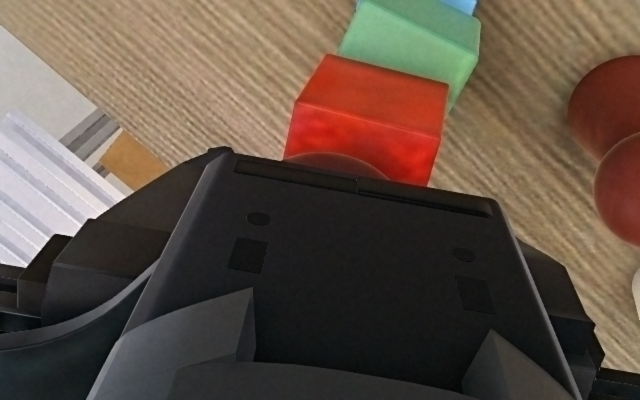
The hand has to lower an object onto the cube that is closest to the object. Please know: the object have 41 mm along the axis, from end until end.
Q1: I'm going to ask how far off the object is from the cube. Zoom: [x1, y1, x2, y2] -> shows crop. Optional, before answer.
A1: [150, 0, 530, 380]
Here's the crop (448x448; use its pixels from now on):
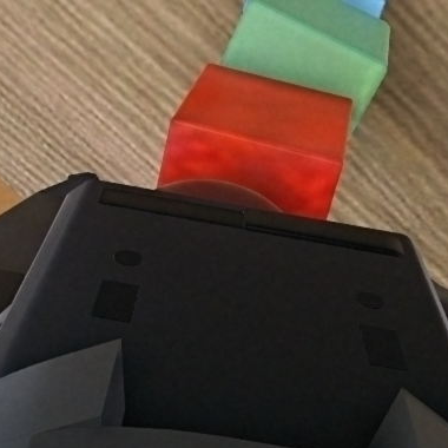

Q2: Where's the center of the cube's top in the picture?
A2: (237, 217)

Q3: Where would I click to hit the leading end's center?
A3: (210, 243)

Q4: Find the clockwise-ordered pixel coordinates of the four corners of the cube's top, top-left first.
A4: (170, 113), (349, 165), (299, 312), (138, 264)

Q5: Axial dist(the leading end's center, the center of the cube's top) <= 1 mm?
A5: No

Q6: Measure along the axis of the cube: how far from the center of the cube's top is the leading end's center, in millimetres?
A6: 9 mm

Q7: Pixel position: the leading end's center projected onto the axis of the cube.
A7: (227, 245)

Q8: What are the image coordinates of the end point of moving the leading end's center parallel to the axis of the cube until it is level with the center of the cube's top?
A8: (221, 216)

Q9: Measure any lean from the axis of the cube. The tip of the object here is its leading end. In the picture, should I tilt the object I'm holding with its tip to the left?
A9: No

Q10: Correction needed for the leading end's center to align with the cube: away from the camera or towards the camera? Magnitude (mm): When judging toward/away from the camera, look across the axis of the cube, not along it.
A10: Towards, 1 mm

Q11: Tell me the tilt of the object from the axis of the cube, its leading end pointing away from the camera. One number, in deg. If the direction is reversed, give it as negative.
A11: -13

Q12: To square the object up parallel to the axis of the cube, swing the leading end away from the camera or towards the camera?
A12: Away

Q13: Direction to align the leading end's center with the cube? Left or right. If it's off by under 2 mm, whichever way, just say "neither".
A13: Right

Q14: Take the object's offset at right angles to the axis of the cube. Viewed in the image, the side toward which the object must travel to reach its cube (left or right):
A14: Right

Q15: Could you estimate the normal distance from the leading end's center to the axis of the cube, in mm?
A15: 3 mm
